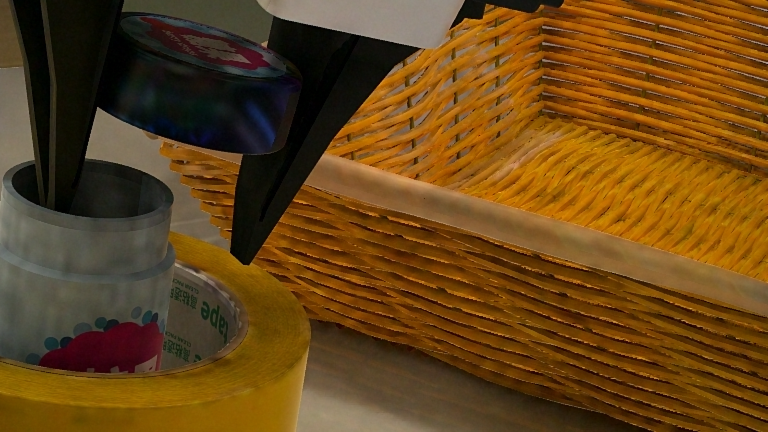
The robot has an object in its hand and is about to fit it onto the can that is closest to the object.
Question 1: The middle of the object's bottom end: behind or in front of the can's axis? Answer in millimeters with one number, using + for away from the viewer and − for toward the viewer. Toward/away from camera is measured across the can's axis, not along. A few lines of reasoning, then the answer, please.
Leading end at (183, 115), can at (88, 188)
Gap along the axis ≈ 18.9 mm
Pushed straight on, it lands at (173, 190)
Its miss has a component of 9.2 px away from the viewer
Scale that way ≈ 1.53 px/mm
Offset = 9.2 / 1.53 = 6.0 mm
So: 6.0
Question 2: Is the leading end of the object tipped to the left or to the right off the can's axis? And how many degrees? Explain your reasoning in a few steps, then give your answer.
Leading end at (183, 115)
10 mm back along its center line: (195, 75)
If it were straight, that would be at (189, 74)
The difference has a component of 6.3 px to the right
At about 4.32 px/mm, that's 6.3 / 4.32 = 1.5 mm
Its top leans asin(1.5 / 10) = 9° that way, so its leading end points to the left
So: left, 9°
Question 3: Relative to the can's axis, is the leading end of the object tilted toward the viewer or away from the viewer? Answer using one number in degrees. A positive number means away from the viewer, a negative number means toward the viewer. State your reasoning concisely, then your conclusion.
If it were straight, the object would be seen about 71° from end-on
It's seen about 75° from end-on
Its top leans 75 - 71 = 4° away from the viewer, so its leading end points toward the viewer
So: -4
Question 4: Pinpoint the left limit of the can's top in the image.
(1, 177)
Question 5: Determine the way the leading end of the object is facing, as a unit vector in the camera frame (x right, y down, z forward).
[-0.29, 0.92, 0.27]
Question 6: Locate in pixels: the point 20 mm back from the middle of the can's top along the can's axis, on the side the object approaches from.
(98, 108)
